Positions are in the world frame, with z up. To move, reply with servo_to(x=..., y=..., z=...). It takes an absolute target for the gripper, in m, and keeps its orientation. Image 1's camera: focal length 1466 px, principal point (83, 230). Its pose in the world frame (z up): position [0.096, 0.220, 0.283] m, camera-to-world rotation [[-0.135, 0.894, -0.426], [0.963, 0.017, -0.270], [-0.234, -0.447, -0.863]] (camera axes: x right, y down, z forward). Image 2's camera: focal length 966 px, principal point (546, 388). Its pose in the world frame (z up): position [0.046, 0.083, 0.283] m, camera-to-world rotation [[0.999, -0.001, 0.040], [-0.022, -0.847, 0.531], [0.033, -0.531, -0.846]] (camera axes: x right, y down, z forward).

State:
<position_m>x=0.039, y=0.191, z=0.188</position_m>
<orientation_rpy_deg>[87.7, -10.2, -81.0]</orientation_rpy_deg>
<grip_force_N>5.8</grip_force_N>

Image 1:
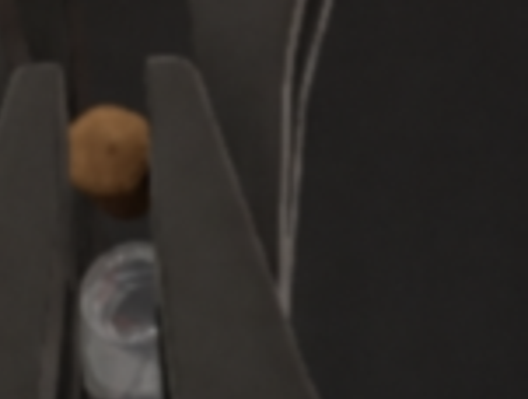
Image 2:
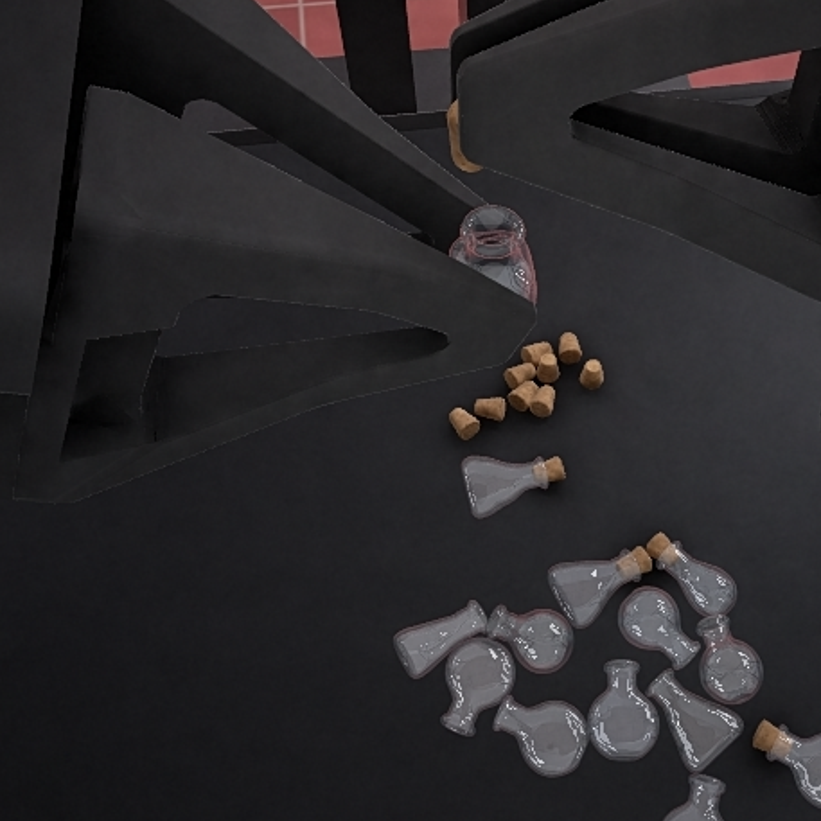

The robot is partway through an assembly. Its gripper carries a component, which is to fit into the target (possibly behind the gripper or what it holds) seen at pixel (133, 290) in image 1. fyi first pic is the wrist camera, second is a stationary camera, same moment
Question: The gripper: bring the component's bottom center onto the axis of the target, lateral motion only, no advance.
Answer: servo_to(x=0.042, y=0.189, z=0.188)

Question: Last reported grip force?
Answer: 5.8 N
